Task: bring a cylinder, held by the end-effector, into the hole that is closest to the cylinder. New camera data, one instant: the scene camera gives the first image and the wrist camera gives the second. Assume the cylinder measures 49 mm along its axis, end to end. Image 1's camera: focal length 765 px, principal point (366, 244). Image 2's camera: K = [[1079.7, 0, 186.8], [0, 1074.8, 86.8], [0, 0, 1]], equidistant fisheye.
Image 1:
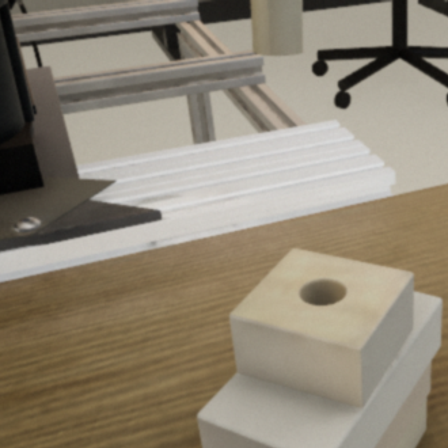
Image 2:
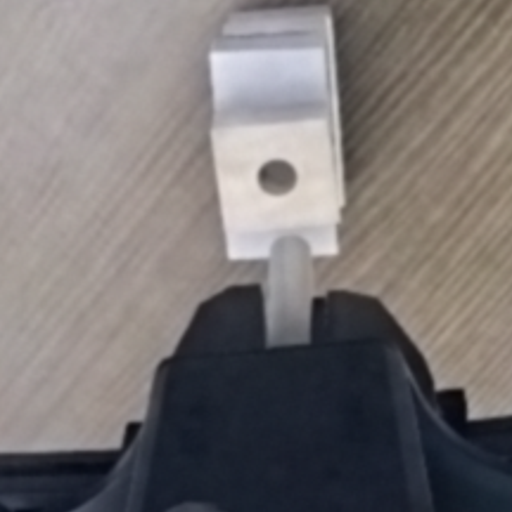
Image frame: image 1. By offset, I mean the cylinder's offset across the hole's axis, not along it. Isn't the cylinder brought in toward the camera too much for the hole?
Yes
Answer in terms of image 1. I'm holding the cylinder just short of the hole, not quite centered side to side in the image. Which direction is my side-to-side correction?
Rightward.
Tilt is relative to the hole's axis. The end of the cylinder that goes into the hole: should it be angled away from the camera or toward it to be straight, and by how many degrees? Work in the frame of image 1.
Away from the camera, 7°
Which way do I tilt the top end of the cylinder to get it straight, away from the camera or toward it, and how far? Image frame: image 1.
Toward the camera, 7 degrees
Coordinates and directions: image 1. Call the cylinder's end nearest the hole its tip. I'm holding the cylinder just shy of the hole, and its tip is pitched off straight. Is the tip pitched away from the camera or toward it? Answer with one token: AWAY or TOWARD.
TOWARD
